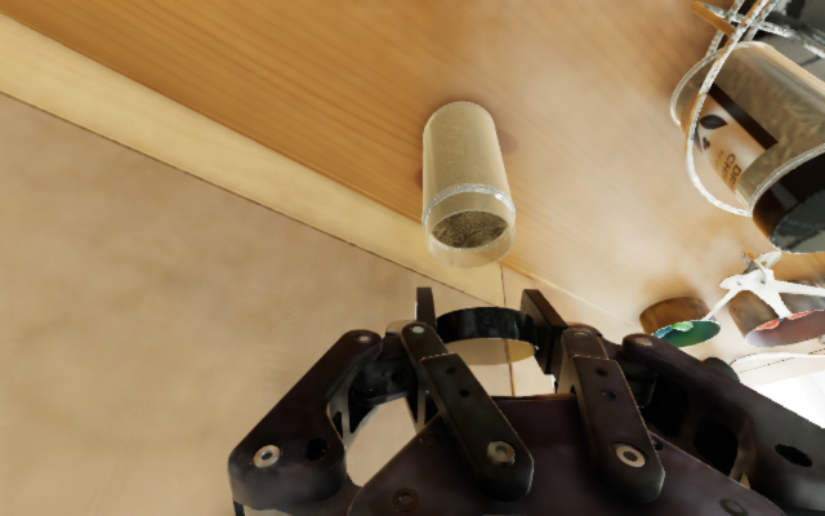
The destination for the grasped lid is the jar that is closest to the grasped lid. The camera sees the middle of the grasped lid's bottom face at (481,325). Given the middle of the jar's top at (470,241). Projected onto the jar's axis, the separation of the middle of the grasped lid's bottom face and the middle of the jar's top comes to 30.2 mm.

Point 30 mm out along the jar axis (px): (476,297)

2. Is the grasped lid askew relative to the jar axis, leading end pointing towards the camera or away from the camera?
Towards

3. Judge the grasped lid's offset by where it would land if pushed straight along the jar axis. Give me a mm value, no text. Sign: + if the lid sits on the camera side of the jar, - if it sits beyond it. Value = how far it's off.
-23

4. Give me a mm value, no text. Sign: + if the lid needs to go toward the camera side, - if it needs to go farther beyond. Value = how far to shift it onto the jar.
23
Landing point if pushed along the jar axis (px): (475,271)
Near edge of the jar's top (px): (466,208)

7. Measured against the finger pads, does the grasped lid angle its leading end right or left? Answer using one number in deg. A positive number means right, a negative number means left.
0
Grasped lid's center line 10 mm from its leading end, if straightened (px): (483,346)
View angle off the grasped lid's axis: 71 degrees
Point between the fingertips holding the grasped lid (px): (475,307)
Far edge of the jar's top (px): (473,269)
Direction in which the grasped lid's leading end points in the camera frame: [0.02, -0.86, 0.50]
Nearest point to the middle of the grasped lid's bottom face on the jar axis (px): (476,298)
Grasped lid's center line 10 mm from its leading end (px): (483,348)
